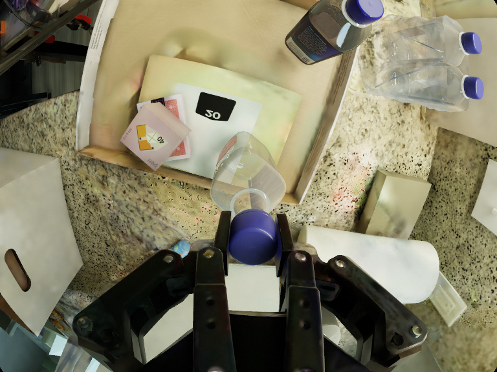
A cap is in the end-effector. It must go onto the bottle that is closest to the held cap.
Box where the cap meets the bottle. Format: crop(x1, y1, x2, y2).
crop(190, 170, 290, 270)
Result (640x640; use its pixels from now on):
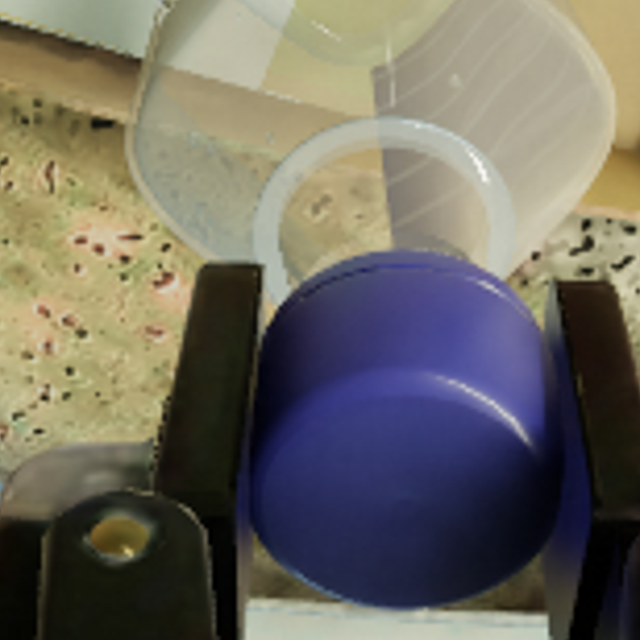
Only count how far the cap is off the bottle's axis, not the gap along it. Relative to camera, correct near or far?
Far
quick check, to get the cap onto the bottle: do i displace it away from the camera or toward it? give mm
away from the camera, 5 mm
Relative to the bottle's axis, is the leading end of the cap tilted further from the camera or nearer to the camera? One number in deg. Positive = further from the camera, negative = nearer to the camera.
1
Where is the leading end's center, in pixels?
(403, 367)
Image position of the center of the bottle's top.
(393, 318)
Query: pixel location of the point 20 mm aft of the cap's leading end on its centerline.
(404, 495)
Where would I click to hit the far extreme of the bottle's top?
(403, 398)
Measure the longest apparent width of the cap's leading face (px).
288 px
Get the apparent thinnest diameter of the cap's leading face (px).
233 px
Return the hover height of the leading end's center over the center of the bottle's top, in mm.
17 mm
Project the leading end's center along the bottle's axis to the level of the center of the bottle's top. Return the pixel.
(392, 278)
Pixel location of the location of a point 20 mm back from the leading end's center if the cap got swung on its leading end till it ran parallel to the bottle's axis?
(418, 495)
